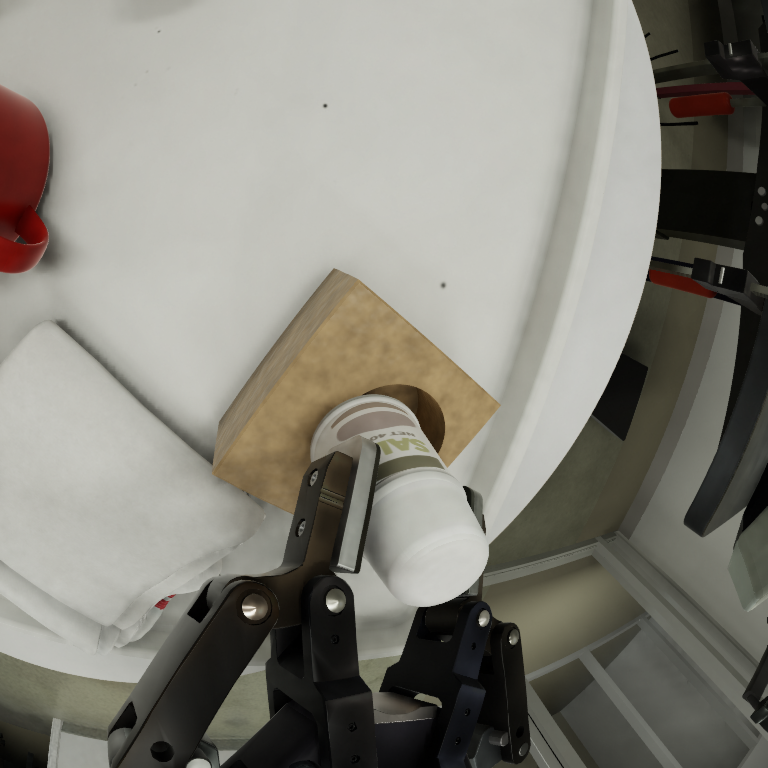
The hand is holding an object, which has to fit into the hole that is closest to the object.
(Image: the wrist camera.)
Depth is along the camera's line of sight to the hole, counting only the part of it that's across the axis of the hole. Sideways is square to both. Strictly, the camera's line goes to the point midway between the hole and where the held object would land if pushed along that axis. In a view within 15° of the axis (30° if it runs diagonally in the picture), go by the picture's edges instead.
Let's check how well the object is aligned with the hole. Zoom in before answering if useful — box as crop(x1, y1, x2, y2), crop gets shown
crop(190, 290, 550, 650)
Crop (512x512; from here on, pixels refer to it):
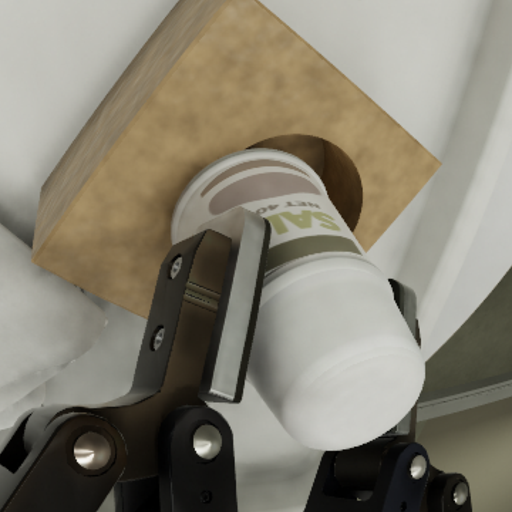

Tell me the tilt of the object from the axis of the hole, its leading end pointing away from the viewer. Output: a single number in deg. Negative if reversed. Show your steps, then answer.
If it were straight, the object would be seen about 35° from end-on
It's seen about 34° from end-on
Its rear end leans 35 - 34 = 1° toward the viewer, so its leading end points away from the viewer
=> +1
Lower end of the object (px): [251, 223]
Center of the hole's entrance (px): [284, 214]
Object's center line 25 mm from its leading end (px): [280, 272]
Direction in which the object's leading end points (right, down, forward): [-0.32, -0.34, 0.88]
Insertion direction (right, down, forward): [-0.30, -0.37, 0.88]
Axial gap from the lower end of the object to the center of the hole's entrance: 1.5 mm
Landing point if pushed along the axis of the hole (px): [249, 220]
